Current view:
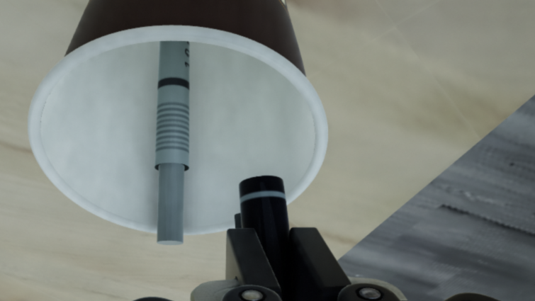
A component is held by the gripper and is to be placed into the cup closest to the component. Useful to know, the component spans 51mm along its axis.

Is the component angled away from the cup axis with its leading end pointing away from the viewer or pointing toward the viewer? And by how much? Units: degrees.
20.5° toward
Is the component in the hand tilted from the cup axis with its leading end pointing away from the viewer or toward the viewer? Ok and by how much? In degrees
20.5° toward
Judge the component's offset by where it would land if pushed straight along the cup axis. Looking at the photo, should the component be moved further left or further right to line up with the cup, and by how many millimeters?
Further left, 24.0 mm
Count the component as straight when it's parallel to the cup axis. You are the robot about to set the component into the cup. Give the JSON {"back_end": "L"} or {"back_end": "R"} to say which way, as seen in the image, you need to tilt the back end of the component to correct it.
{"back_end": "L"}
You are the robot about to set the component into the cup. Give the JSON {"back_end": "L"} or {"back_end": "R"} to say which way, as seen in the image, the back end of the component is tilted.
{"back_end": "R"}
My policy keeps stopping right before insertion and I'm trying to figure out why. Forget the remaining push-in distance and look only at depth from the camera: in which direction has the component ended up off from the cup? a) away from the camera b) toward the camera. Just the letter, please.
b
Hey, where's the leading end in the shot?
[260, 182]
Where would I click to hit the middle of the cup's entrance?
[178, 153]
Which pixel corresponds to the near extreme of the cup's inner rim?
[170, 40]
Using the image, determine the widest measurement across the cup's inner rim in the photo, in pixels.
279
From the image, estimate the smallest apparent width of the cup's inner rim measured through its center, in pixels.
188
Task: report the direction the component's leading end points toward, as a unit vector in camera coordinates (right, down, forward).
[-0.06, -0.96, 0.28]
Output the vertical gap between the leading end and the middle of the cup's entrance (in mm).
11.6
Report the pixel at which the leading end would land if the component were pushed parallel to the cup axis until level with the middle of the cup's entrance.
[259, 151]
